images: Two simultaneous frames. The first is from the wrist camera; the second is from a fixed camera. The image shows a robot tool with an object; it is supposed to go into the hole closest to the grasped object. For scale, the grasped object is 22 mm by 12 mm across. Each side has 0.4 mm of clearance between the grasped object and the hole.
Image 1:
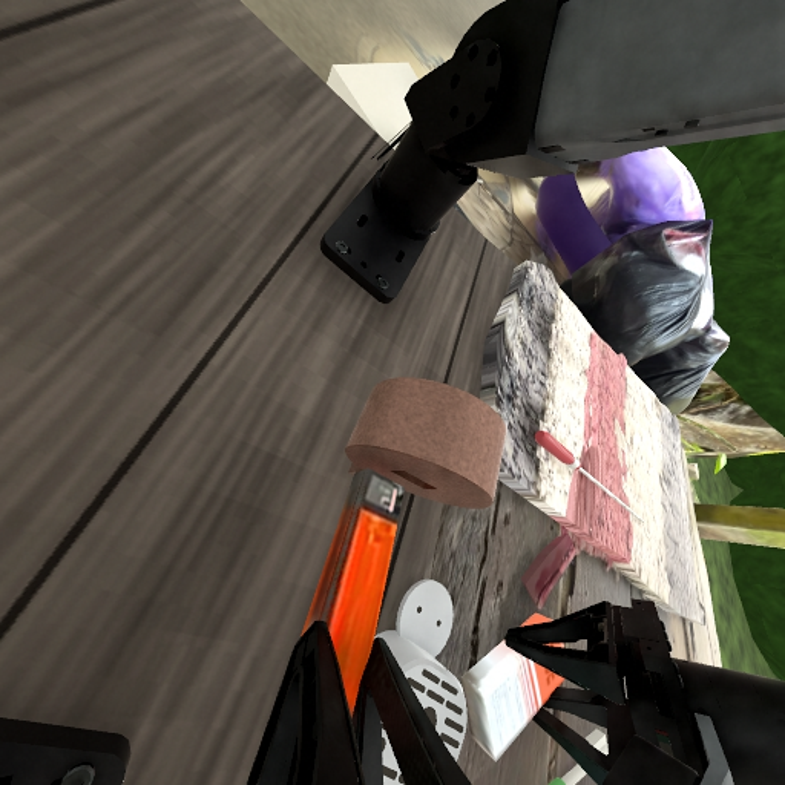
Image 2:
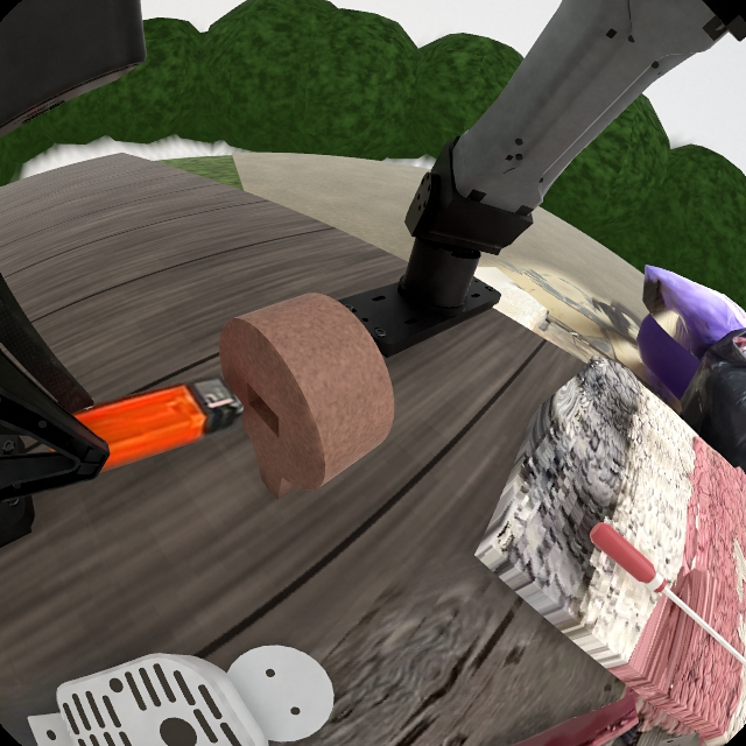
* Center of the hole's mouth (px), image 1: [414, 480]
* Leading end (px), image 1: [379, 480]
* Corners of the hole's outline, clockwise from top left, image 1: [389, 470], [404, 470], [439, 489], [423, 488]
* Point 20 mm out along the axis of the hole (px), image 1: [401, 521]
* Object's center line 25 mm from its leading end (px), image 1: [365, 535]
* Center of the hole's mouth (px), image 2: [262, 409]
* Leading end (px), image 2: [229, 399]
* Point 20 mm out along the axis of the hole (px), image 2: [219, 432]
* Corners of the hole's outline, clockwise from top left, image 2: [246, 381], [278, 417], [279, 438], [248, 403]
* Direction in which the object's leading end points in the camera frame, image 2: [0.63, -0.20, 0.75]
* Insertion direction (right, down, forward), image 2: [0.69, -0.38, 0.62]
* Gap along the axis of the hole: 7.0 mm
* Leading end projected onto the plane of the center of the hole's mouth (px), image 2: [242, 393]
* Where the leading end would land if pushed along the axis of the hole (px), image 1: [384, 466]
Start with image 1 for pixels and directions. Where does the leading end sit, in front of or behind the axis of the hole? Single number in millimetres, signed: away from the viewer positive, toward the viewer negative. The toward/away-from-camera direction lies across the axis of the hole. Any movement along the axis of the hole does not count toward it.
-4.7
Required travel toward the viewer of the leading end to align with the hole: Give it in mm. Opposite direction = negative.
-4.7
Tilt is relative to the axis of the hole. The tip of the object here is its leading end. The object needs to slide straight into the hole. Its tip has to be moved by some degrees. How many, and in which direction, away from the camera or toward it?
12 degrees, toward the camera.
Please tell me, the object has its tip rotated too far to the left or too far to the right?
Too far to the left.
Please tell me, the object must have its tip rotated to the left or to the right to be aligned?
To the right.
